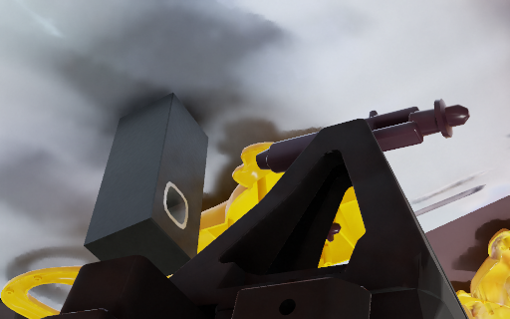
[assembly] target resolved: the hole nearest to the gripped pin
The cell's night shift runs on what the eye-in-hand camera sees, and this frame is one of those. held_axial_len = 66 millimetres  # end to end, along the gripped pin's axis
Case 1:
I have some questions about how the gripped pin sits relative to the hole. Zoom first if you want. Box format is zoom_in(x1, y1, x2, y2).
zoom_in(90, 50, 350, 310)
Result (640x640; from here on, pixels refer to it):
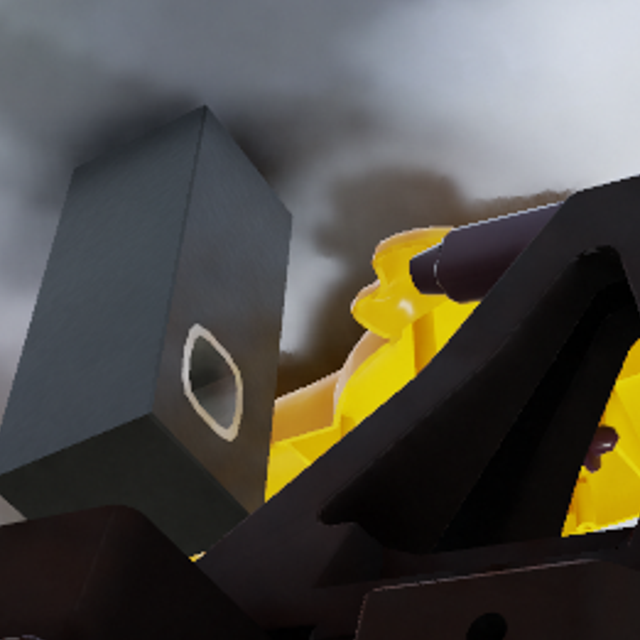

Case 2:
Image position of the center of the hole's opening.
[213, 382]

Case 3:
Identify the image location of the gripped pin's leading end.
[419, 275]

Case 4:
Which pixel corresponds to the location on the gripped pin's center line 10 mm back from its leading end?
[486, 260]

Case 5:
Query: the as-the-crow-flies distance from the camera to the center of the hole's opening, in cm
21.4 cm

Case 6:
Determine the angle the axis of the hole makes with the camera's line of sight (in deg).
63°

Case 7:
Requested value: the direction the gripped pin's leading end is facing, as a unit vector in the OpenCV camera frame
[-0.85, 0.20, 0.49]

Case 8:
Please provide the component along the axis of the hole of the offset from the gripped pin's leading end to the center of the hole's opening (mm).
35.5 mm

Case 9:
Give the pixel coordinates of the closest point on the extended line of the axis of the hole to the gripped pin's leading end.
[434, 290]

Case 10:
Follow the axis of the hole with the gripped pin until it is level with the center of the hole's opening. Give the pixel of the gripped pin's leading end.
[195, 370]

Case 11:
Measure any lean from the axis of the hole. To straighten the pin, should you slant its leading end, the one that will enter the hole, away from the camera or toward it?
toward

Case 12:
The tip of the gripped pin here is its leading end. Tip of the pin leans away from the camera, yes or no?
Yes

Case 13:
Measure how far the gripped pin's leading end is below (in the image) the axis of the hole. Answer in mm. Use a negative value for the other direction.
-2.5

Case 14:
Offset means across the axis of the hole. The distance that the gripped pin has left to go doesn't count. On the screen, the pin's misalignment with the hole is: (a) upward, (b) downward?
(a) upward

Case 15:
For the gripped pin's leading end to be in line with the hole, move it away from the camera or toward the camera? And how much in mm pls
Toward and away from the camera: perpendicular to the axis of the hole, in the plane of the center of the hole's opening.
away, 3.5 mm

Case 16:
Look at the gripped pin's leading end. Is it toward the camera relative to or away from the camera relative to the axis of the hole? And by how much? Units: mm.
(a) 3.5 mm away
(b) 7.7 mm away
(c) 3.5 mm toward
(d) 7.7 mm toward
c

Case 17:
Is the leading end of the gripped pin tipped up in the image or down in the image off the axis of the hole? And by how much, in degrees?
up, 8°

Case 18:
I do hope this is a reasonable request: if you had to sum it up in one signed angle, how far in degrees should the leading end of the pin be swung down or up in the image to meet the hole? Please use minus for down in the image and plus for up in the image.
-8°
